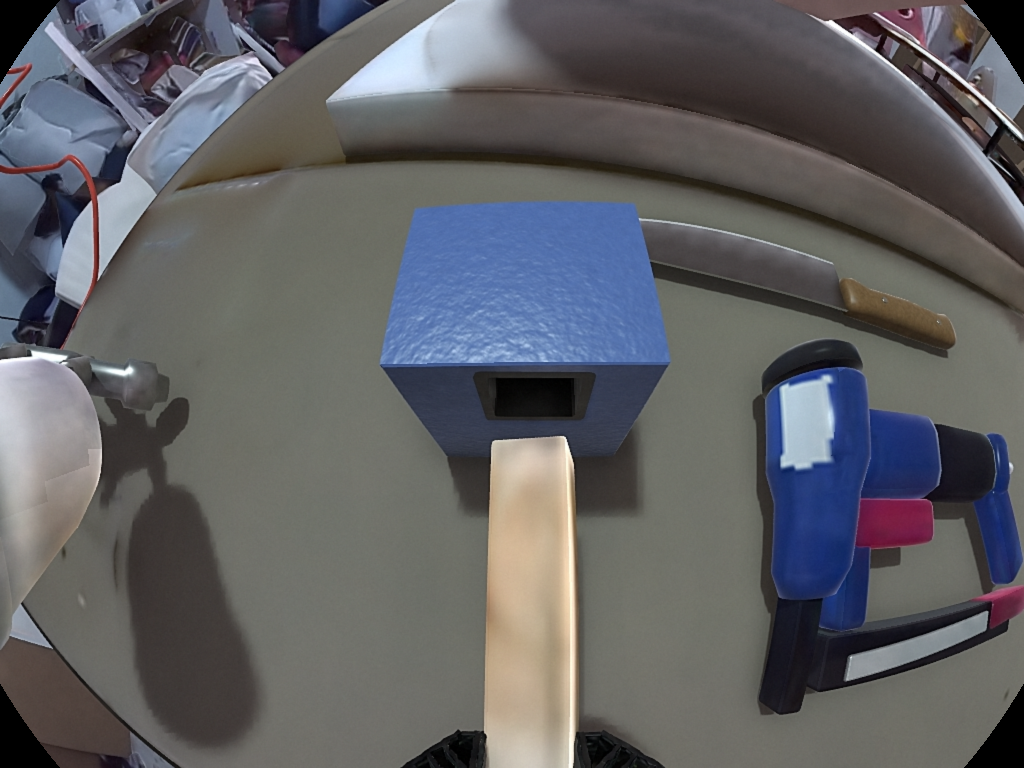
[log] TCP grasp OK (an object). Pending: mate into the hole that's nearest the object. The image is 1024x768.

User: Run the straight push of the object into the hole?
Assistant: Not yet. Tilt the object's tail end 4° further from the camera, pivoting on its leading end. Twist it 10° clockwise, as seen from its tail end. Then push it straight in.

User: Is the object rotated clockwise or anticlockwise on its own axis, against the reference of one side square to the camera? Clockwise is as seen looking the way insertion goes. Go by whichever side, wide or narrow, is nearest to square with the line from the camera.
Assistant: anticlockwise
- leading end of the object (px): (535, 450)
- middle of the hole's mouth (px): (534, 399)
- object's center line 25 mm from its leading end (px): (535, 550)
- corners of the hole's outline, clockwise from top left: (484, 377), (583, 377), (574, 416), (495, 417)
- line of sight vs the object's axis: 70°
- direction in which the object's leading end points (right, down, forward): [0.02, -0.87, 0.49]
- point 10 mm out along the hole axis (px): (534, 435)
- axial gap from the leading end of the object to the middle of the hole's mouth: 14.3 mm
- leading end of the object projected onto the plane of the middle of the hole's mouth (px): (535, 398)
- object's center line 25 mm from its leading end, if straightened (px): (534, 551)
